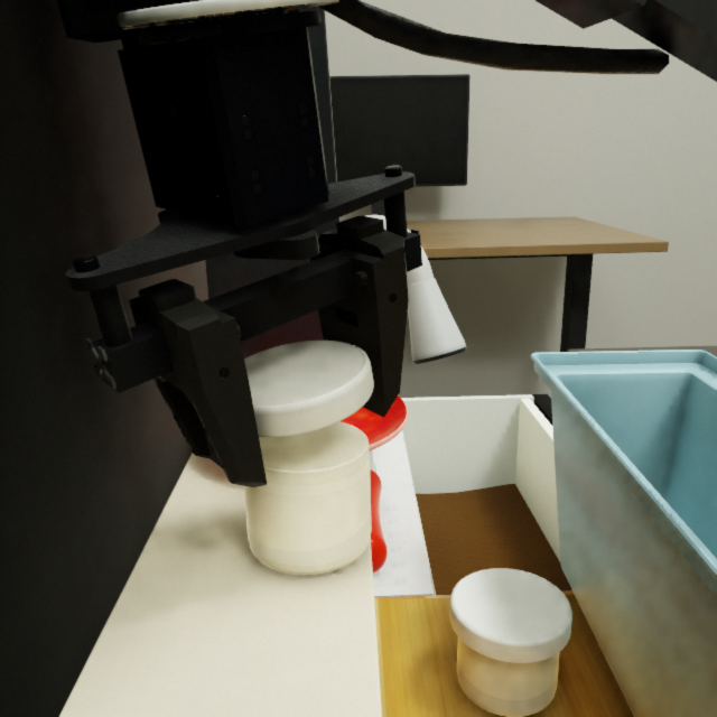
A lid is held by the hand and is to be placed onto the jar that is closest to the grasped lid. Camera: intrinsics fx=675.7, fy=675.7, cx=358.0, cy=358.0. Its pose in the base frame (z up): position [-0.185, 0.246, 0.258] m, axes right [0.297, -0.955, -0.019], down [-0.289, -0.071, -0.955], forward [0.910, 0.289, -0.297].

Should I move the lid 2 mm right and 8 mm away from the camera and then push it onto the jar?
No. Tilt the lid's rear end 8 degrees right and 6 degrees away from the camera, pivoting on its lower end. Then make that move, and push it straight on.
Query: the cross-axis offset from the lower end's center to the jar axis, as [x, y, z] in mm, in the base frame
[8.0, 1.6, 0.0]
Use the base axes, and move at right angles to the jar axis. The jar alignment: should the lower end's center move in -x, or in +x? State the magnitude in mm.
+x, 8 mm
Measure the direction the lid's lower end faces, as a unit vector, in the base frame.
[0.15, -0.10, -0.98]
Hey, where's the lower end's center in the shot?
[298, 397]
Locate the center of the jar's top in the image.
[305, 442]
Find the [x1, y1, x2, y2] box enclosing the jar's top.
[241, 418, 368, 470]
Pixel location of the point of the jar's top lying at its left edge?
[241, 446]
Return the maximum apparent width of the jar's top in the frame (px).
127 px
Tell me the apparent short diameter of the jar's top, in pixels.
52 px
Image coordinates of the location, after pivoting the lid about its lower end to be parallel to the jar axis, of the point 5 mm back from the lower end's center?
[297, 380]
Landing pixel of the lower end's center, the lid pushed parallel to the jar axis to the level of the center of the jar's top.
[300, 453]
